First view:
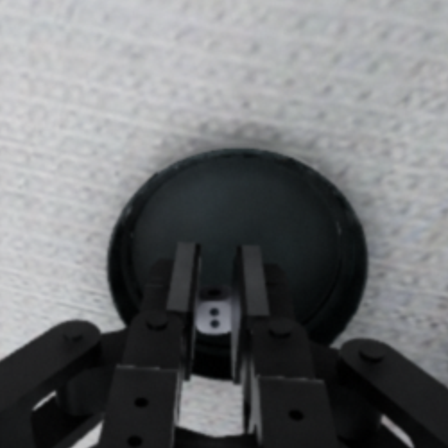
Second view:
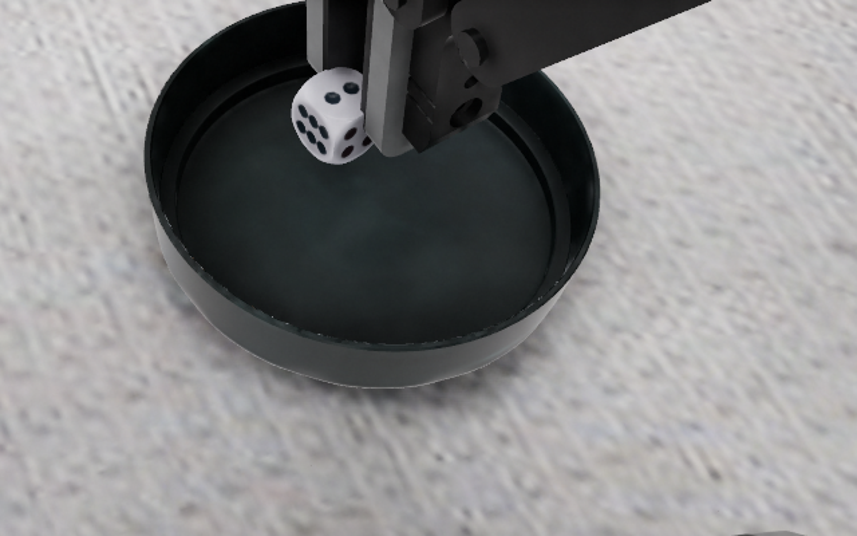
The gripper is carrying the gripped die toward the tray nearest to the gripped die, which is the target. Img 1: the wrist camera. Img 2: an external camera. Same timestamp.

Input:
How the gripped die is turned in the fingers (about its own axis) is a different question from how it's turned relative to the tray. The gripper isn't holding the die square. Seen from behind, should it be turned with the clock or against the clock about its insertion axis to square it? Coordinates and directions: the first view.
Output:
It should be turned with the clock.
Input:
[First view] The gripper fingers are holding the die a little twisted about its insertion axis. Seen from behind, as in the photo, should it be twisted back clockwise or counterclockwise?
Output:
Clockwise
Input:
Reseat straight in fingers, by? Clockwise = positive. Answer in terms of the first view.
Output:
+6°
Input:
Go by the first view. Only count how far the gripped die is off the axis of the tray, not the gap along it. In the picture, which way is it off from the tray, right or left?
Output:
left
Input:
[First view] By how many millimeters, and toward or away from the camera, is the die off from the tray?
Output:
6.3 mm away from the camera.
